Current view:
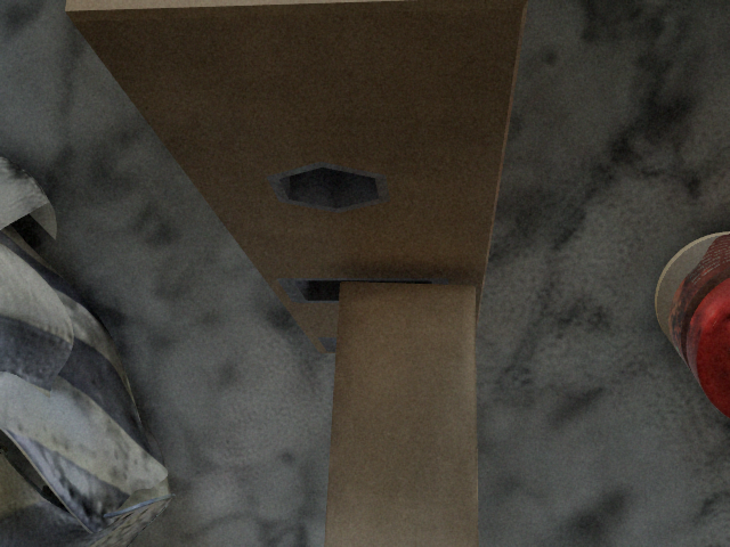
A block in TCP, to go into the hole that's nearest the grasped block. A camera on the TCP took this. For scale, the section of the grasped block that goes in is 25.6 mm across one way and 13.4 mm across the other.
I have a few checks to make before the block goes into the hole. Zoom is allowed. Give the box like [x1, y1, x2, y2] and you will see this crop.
[180, 140, 570, 530]
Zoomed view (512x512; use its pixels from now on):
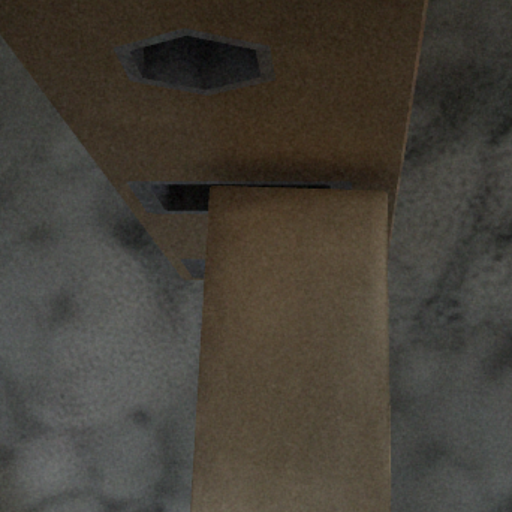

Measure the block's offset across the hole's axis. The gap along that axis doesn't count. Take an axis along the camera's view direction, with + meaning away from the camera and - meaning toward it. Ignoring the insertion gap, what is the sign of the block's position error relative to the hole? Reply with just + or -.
-

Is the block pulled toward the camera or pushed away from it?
pulled

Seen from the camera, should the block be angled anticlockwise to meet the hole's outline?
Yes

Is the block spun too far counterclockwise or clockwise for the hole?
Clockwise

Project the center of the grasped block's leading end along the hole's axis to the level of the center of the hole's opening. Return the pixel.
[297, 178]

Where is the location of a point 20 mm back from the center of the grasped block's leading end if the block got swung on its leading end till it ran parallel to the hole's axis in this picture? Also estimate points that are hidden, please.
[294, 339]

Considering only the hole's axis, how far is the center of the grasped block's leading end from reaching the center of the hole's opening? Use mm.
4.2 mm

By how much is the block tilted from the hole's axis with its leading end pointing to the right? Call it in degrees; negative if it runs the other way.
1

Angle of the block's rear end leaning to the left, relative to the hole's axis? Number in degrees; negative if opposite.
1

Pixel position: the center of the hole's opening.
[243, 198]

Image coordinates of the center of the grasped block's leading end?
[296, 205]

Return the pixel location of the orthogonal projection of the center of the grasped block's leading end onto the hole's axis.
[242, 223]

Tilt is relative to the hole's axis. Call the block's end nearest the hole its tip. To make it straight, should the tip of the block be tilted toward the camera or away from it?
The tip should be tilted 8° toward the camera.

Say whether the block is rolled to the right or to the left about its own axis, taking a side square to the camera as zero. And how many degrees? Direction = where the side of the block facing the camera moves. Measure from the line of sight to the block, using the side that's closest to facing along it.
1° right
